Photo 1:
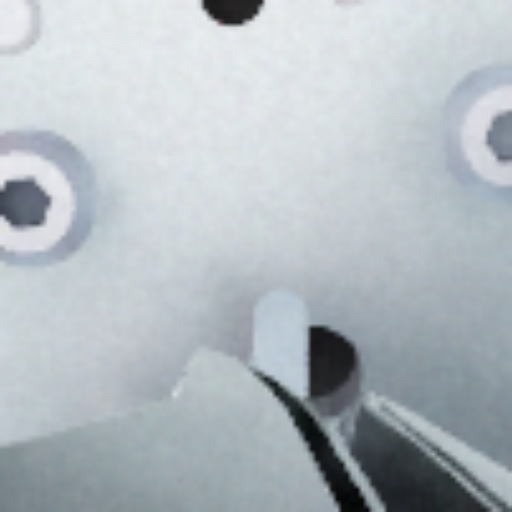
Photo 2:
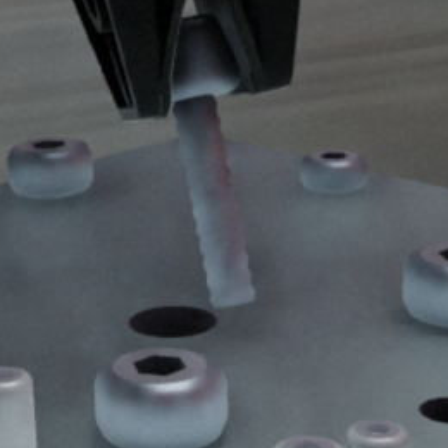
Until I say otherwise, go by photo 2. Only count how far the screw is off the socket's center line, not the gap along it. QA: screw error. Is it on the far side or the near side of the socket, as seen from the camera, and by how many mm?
Near side, 4.2 mm

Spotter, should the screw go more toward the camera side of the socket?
No

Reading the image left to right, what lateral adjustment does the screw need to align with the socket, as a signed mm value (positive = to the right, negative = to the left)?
-6.8 mm

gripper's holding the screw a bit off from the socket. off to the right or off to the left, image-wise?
to the right

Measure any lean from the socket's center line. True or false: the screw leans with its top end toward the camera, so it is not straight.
False

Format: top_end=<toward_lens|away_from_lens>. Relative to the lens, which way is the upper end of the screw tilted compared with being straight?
top_end=away_from_lens

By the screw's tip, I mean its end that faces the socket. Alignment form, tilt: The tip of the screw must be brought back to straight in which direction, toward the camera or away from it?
The tip must be brought back 17.3° away from the camera.

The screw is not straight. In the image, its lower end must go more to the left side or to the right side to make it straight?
left
